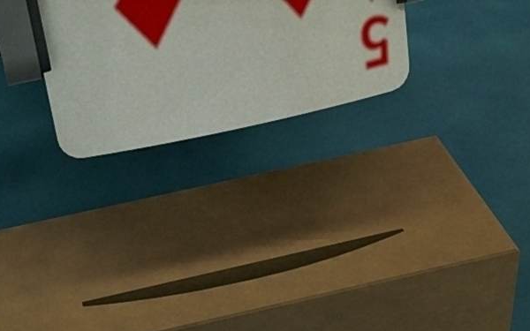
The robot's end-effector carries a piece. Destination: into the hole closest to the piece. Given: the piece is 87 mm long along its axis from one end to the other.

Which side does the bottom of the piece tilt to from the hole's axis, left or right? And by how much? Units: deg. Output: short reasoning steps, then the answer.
Bottom at (241, 125)
10 mm back along its center line: (232, 61)
If it were straight, that would be at (237, 68)
The difference has a component of 4.8 px left
At about 6.78 px/mm, that's 4.8 / 6.78 = 0.7 mm
Its tail end leans asin(0.7 / 10) = 4° that way, so its bottom points right
Answer: Right, 4 degrees
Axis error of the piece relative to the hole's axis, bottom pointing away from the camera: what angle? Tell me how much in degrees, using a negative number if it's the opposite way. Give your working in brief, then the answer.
Bottom at (241, 125)
10 mm back along its center line: (232, 61)
If it were straight, that would be at (237, 68)
The difference has a component of 9.8 px away from the camera
At about 3.58 px/mm, that's 9.8 / 3.58 = 2.7 mm
Its tail end leans asin(2.7 / 10) = 16° that way, so its bottom points towards the camera
Answer: -16
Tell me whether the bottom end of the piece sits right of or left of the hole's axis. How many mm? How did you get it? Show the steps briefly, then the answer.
Bottom at (241, 125), hole at (248, 272)
Gap along the axis ≈ 29.5 mm
Pushed straight in, it lands at (250, 270)
Its miss has a component of 2.4 px right
Scale that way ≈ 5.95 px/mm
Offset = 2.4 / 5.95 = 0.4 mm
Answer: Right, 0.4 mm
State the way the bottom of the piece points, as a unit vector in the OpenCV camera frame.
[0.16, 0.89, 0.42]
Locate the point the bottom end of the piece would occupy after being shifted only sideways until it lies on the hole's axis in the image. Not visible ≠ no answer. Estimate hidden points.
(238, 126)
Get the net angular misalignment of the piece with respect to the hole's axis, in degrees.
16 degrees
